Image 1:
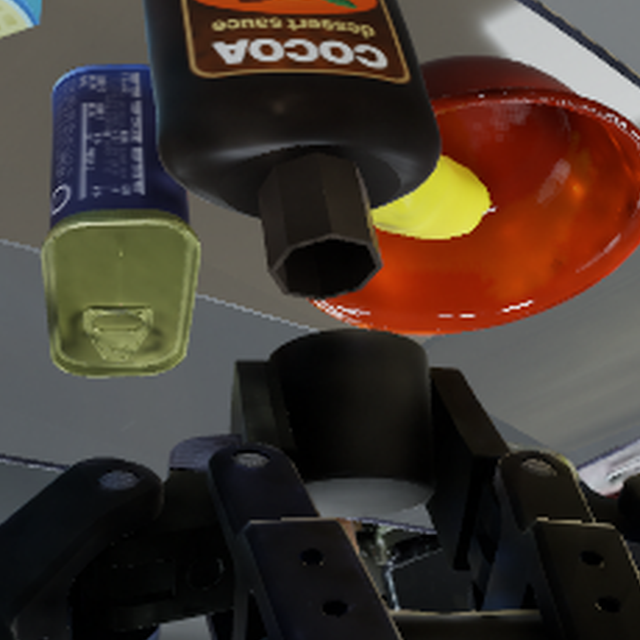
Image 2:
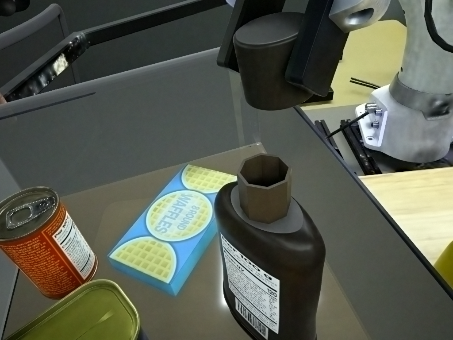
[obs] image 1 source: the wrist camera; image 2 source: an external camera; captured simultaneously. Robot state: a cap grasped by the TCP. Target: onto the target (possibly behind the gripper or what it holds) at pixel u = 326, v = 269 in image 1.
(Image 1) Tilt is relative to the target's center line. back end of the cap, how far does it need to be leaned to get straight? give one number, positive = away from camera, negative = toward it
-5.2°
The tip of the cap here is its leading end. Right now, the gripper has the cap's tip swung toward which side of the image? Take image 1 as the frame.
Right
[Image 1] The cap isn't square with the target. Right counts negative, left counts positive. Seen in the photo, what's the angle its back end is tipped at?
6.6°
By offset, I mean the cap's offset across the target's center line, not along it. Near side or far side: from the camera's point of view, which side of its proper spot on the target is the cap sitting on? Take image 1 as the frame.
Near side
